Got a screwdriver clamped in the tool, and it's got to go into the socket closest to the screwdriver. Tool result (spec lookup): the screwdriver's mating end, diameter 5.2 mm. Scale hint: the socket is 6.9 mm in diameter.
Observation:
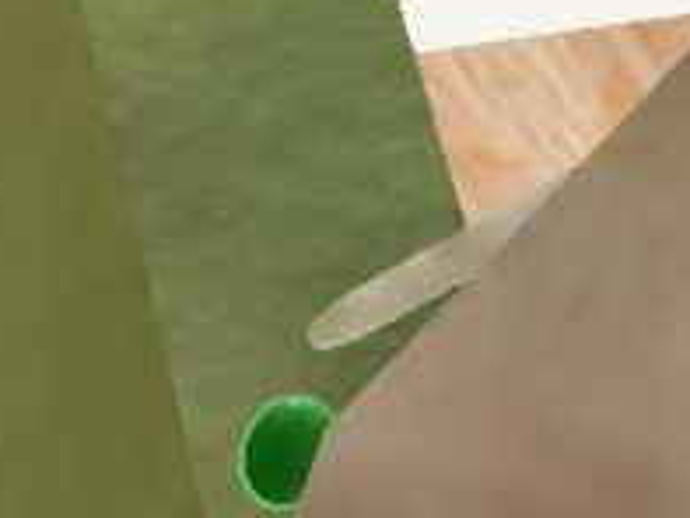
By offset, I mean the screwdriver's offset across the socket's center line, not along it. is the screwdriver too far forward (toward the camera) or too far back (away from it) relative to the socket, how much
too far forward, 2 mm
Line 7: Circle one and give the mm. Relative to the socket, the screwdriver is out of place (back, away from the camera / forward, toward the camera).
Forward, toward the camera, 2 mm
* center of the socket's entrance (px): x=290, y=451
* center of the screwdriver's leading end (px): x=310, y=339
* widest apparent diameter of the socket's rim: 108 px
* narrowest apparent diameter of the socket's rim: 87 px
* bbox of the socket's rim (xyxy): [243, 399, 336, 504]
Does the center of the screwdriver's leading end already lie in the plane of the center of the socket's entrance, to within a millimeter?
no
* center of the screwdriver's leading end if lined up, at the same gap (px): x=363, y=414
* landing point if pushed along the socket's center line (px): x=239, y=378
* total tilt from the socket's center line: 2°
